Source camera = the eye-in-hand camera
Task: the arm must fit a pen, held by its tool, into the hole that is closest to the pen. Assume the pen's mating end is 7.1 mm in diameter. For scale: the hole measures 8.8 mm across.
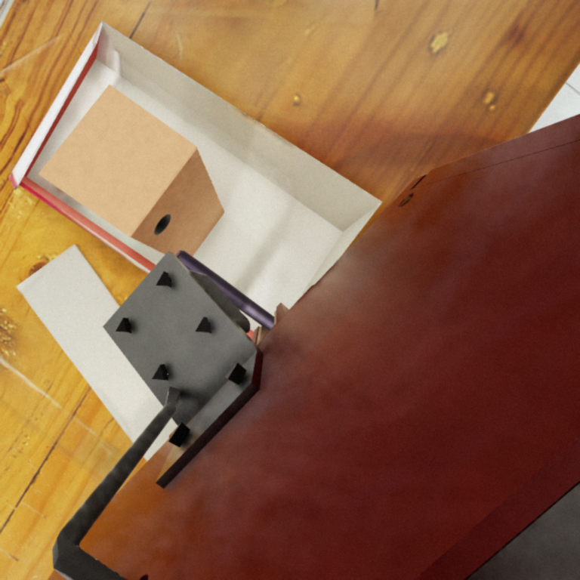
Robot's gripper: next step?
Swing the pen's back end 2° toward the top of the picture and 27° nearer to the camera, pivoting on its leading end. Shift the pen 7 mm toward the top of the picture. Then slide it straight in.
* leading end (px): (176, 254)
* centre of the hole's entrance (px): (162, 224)
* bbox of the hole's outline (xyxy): [155, 215, 169, 233]
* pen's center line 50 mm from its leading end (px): (262, 317)
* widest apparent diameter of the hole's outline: 21 px
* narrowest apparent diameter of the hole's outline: 8 px
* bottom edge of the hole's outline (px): (156, 233)
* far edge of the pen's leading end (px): (175, 253)
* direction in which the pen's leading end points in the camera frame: [-0.67, -0.56, -0.48]
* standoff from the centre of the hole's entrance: 12 mm
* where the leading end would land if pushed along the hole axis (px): (153, 238)
